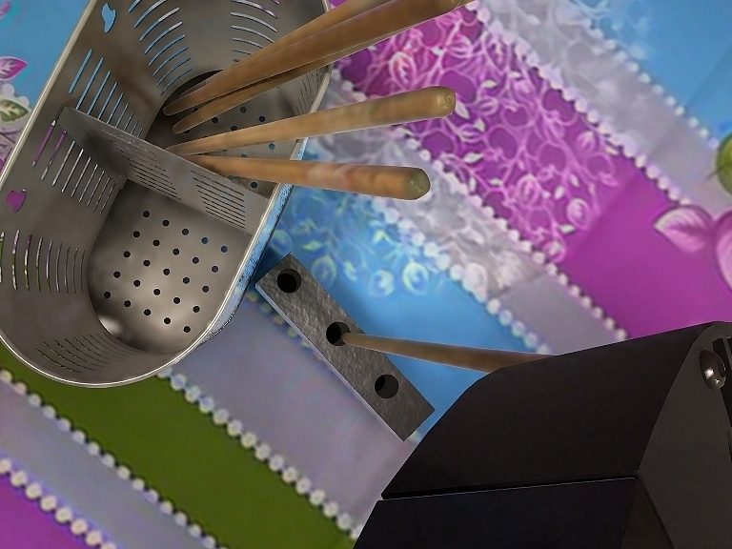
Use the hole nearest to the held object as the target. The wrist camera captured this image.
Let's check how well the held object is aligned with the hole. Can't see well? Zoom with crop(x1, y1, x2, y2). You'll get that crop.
crop(300, 270, 400, 370)
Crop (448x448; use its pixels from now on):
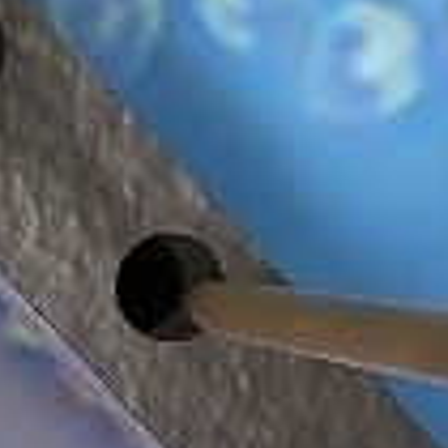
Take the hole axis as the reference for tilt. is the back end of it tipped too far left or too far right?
right
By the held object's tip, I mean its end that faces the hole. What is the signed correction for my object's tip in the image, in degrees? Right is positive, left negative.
9°
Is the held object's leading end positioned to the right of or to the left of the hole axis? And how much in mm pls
right, 2.8 mm
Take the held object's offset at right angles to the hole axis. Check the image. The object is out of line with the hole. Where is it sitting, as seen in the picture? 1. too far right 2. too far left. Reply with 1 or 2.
1
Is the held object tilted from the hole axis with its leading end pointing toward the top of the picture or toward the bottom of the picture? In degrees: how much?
up, 1°
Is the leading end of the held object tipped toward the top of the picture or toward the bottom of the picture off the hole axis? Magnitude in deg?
up, 1°
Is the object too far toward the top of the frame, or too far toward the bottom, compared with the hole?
Too far toward the bottom
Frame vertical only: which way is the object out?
Toward the bottom
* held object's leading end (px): [202, 304]
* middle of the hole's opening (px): [170, 287]
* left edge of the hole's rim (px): [115, 287]
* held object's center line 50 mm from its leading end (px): [378, 330]
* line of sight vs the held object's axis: 17°
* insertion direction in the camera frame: [-0.15, 0.06, 0.99]
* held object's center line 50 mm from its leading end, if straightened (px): [281, 317]
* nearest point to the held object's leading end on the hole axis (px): [173, 287]
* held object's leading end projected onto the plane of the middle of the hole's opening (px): [199, 303]
